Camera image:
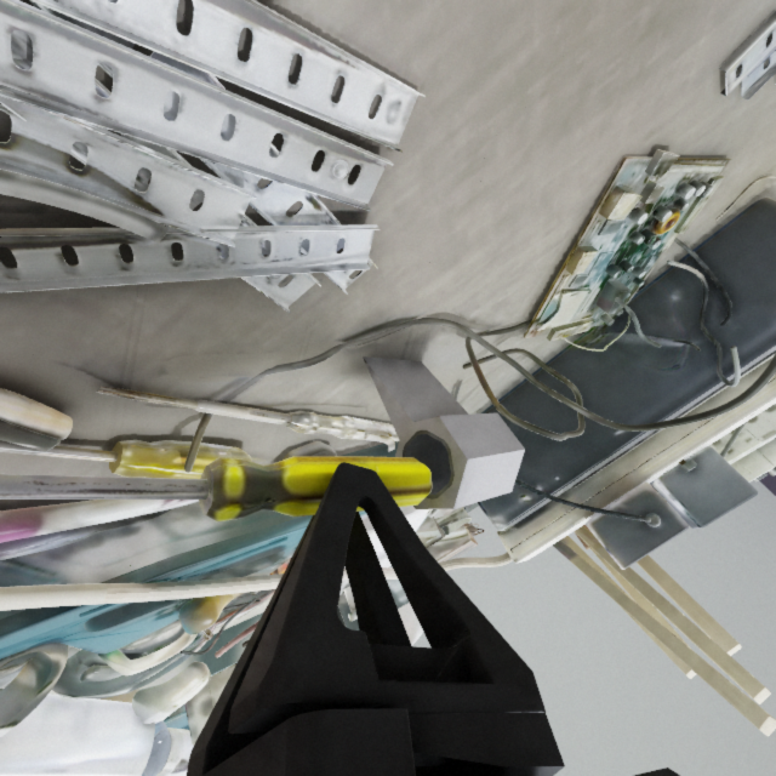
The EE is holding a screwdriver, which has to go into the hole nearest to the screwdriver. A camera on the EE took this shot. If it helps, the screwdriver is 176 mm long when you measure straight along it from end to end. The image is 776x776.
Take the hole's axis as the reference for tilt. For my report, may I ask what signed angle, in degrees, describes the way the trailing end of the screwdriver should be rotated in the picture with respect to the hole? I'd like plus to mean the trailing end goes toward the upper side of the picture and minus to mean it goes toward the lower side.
-8°
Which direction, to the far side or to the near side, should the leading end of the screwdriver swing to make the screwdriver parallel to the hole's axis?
far side
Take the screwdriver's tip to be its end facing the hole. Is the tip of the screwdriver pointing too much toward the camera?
Yes
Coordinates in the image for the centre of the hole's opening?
[426, 463]
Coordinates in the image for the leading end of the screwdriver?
[423, 481]
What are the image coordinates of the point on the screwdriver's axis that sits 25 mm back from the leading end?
[376, 482]
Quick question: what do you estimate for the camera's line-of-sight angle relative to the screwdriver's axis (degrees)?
47
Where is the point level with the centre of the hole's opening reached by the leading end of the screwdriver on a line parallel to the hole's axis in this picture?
[429, 480]
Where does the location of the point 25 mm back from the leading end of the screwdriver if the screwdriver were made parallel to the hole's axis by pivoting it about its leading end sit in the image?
[380, 490]
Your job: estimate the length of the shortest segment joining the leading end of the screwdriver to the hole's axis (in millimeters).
6.9
